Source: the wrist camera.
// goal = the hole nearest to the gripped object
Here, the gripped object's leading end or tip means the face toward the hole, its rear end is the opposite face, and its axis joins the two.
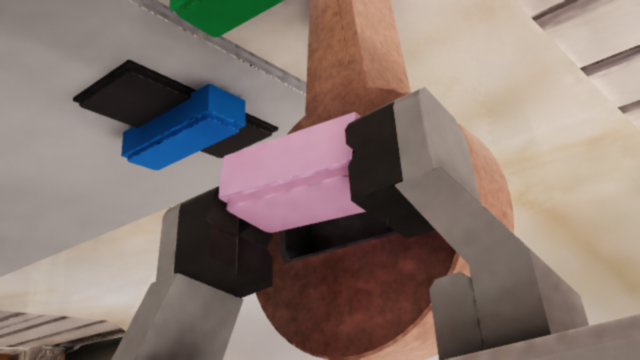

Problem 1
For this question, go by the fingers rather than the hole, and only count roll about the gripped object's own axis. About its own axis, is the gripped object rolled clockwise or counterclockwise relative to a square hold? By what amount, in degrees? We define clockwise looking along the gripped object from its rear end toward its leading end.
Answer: clockwise, 8.9 deg

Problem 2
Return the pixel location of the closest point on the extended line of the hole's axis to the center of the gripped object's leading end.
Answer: (312, 206)

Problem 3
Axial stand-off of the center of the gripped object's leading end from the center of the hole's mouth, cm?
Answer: 0.92 cm

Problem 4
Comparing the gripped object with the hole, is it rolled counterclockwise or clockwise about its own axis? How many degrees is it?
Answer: clockwise, 2.1 deg

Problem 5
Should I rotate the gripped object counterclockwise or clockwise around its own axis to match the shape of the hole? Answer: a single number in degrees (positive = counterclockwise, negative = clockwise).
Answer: +2.1

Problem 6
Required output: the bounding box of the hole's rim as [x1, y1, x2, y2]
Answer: [284, 166, 409, 260]

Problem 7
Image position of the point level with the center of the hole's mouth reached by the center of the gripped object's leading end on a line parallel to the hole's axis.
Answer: (359, 207)

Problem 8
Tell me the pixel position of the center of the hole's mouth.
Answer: (341, 215)

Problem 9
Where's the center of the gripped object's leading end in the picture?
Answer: (331, 196)

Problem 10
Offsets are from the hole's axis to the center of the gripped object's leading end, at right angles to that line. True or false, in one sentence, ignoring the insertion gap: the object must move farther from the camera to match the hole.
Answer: True, it must move farther from the camera.

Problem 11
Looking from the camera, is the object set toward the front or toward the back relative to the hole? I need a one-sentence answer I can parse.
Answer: It is set toward the front.

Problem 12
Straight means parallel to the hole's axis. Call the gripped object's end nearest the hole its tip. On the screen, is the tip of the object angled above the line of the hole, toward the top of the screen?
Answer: No

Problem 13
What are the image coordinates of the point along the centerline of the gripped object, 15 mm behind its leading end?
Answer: (283, 164)

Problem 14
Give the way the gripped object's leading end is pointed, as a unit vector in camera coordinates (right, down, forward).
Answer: [0.60, 0.42, 0.69]

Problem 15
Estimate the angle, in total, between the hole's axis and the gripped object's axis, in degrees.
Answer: 9.9 deg
